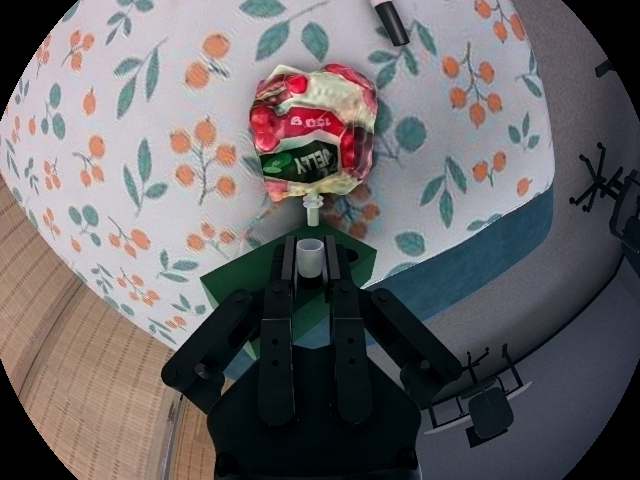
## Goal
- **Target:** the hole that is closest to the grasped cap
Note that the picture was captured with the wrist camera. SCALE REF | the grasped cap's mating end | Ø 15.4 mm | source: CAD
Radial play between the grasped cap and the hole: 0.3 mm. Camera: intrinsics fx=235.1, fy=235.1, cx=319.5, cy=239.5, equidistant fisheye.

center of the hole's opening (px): (310, 280)
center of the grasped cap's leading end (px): (309, 272)
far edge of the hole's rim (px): (310, 272)
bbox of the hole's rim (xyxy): [298, 272, 322, 289]
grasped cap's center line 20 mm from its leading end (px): (309, 244)
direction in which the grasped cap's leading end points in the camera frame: [-0.02, 0.89, 0.45]
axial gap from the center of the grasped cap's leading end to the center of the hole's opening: 10 mm
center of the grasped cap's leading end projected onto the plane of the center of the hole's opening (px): (309, 282)
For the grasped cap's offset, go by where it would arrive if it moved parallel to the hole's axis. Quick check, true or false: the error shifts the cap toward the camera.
True
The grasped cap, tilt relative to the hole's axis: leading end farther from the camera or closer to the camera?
closer
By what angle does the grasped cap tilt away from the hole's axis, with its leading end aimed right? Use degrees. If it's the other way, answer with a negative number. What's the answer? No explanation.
1
